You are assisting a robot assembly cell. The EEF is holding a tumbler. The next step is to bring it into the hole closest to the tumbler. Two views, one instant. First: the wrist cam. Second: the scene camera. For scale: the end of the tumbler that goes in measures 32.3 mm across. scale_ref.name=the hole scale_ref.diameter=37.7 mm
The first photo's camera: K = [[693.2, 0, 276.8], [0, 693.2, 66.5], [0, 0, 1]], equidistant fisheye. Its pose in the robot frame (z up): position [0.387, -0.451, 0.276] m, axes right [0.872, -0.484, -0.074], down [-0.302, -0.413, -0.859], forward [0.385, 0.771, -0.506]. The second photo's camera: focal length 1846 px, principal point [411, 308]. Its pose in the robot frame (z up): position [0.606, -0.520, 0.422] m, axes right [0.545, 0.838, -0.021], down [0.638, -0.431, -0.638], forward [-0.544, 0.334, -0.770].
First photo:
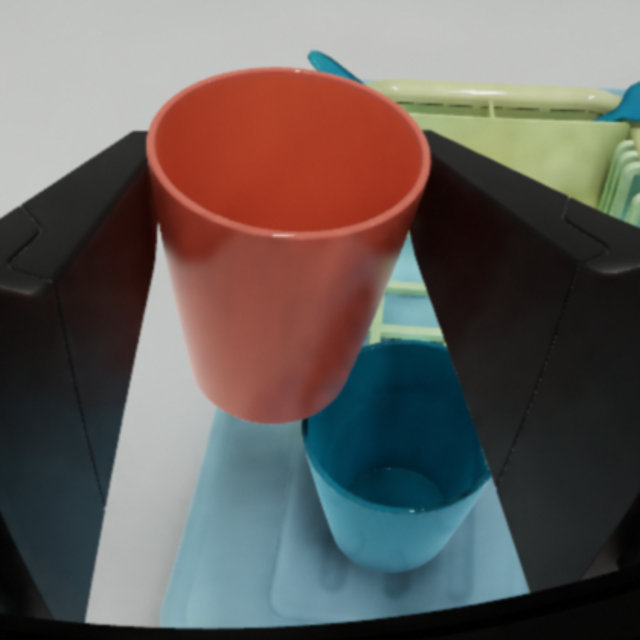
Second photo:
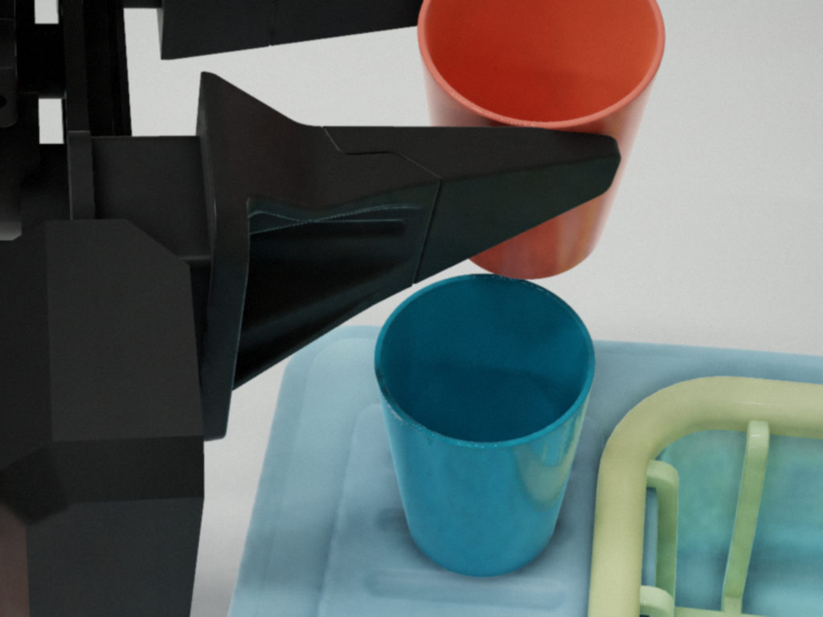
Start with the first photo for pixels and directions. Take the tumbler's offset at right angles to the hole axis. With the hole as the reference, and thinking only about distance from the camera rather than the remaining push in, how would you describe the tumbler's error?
Further from the camera than the target
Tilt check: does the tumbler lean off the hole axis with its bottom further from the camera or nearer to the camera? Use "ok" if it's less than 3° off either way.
ok
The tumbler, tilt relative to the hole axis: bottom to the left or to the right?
Left
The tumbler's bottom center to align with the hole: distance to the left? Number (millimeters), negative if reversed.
-26.2
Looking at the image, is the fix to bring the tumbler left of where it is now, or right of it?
The fix is to bring it right.
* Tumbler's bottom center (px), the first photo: [269, 358]
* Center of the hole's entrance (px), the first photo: [406, 419]
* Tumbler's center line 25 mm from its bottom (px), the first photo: [277, 272]
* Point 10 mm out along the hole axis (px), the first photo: [410, 393]
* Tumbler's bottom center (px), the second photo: [524, 213]
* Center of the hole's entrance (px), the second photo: [484, 356]
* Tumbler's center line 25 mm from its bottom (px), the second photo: [532, 132]
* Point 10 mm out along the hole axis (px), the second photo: [485, 322]
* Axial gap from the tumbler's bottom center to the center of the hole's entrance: 10.1 mm
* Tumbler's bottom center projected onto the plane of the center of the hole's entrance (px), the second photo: [523, 248]
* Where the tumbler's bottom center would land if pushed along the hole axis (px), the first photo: [273, 386]
